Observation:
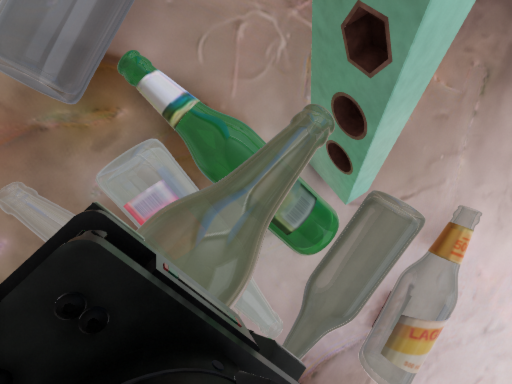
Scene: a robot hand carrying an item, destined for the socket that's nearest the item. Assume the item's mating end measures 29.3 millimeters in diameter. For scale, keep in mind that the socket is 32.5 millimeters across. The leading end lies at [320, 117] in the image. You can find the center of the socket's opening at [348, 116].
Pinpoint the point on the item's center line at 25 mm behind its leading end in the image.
[298, 141]
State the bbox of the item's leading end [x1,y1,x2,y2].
[305, 102, 336, 131]
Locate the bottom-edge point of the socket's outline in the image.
[359, 136]
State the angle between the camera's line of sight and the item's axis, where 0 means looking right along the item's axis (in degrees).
56
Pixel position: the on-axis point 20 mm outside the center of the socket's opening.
[325, 131]
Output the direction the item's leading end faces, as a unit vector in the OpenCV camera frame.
[0.65, -0.73, 0.20]
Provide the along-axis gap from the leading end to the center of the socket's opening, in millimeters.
17.7
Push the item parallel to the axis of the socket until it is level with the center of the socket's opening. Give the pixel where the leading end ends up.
[340, 105]
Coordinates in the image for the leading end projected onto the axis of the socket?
[327, 129]
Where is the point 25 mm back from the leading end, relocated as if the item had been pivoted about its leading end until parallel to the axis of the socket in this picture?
[291, 136]
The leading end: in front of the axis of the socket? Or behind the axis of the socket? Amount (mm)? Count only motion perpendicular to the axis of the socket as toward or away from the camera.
0.8 mm behind
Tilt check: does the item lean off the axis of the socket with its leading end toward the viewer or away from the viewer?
away
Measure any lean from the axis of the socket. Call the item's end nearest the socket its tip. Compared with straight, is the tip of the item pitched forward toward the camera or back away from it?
The tip is pitched back away from the camera.
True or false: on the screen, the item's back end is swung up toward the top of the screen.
False
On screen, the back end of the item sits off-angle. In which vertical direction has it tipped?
Down
